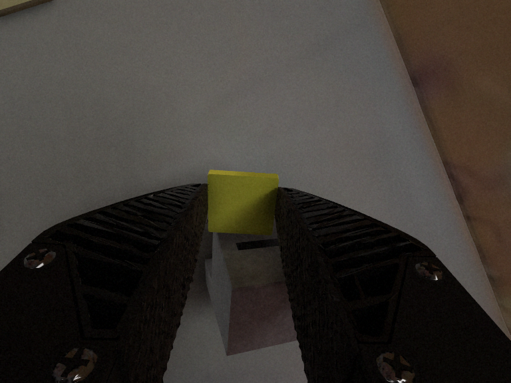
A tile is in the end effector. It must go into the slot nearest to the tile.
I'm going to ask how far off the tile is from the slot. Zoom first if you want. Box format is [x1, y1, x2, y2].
[150, 110, 350, 310]
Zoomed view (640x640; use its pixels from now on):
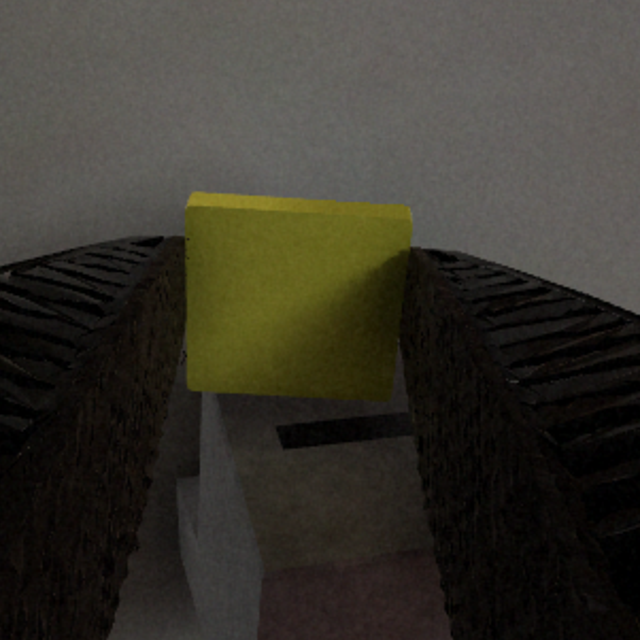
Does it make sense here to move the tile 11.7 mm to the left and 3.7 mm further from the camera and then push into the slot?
No. That move goes the wrong way. Turn the tile 16° anticlockwise, as seen from its back end. Move the tile 11.7 mm to the right and 3.7 mm further from the camera. Then guide it straight in.
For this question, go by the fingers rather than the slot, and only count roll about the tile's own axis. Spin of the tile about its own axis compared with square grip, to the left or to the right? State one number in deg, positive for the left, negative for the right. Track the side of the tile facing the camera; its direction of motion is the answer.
1
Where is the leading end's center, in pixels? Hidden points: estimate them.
[290, 387]
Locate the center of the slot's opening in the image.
[376, 427]
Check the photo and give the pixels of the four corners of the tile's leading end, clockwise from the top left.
[191, 373], [389, 384], [390, 402], [186, 390]
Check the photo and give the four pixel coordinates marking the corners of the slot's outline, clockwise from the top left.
[274, 425], [460, 406], [475, 428], [283, 449]
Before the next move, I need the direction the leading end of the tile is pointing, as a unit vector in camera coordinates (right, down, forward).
[-0.07, 0.88, 0.48]
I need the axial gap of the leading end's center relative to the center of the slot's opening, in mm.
7.4
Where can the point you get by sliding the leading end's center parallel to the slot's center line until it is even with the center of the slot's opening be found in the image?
[286, 434]
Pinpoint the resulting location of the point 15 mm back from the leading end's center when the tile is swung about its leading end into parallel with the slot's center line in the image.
[298, 283]
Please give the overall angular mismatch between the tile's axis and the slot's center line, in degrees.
2
